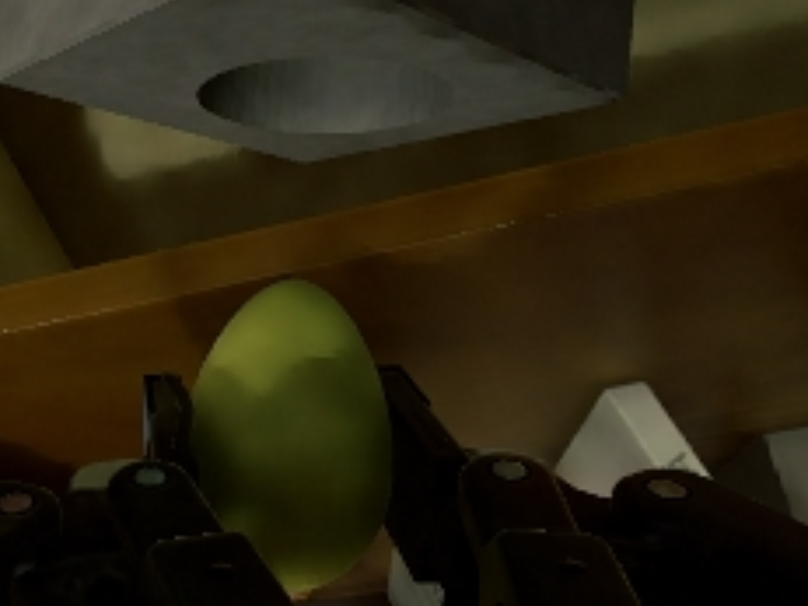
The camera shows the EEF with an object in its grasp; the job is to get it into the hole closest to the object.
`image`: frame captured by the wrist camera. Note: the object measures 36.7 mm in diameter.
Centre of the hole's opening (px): [322, 100]
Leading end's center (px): [295, 279]
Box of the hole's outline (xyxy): [197, 56, 455, 133]
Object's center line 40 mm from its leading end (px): [280, 509]
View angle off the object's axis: 83.9°
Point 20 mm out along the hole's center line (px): [312, 229]
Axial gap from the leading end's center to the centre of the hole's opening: 26.4 mm
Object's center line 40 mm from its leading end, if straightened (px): [278, 509]
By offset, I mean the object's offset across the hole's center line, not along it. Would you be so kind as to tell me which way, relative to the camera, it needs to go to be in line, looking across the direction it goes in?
Toward the camera
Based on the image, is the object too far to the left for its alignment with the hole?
Yes
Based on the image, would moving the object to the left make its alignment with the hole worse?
Yes
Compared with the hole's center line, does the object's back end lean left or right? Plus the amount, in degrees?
Right, 0.5°
